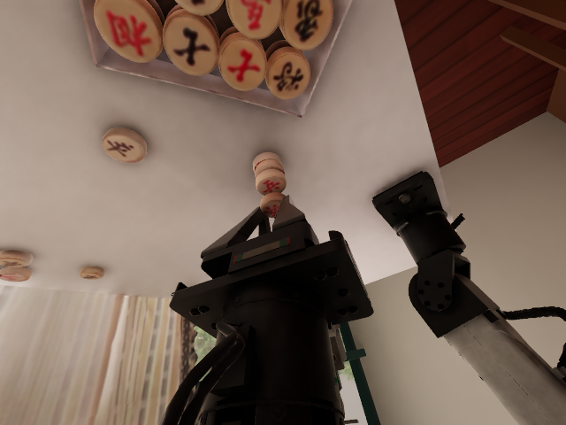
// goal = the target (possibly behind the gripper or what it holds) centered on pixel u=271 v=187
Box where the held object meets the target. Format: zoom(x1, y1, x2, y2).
zoom(230, 150, 330, 250)
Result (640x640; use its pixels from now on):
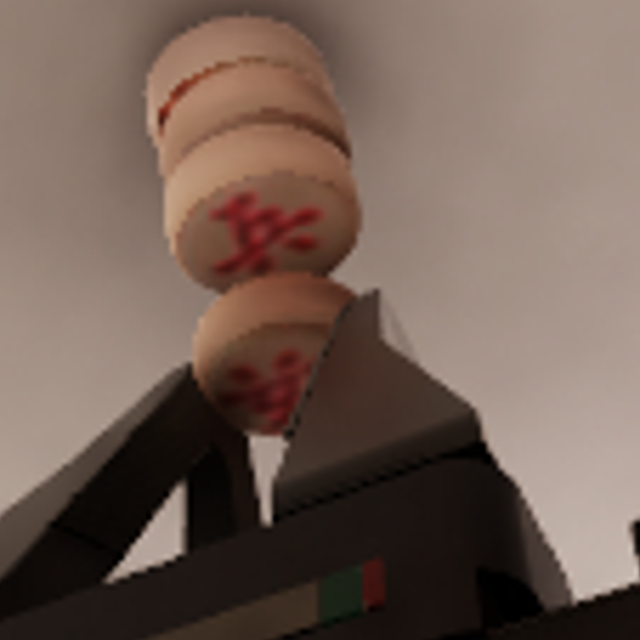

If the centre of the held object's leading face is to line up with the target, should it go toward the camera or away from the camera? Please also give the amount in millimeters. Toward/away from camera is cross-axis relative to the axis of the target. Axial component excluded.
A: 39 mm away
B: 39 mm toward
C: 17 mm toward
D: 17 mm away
C

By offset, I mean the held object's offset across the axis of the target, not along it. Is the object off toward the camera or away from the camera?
away from the camera

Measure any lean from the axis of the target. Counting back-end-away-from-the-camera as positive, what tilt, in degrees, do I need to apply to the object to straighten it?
5 degrees

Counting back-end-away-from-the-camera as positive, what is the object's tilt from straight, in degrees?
-5 degrees
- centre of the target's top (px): (269, 242)
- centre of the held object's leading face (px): (284, 331)
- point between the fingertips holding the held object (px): (296, 363)
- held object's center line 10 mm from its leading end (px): (291, 384)
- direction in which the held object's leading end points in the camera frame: [-0.12, -0.77, 0.63]
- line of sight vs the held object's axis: 48°
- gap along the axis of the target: 2 mm
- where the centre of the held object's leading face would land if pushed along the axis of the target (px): (282, 319)
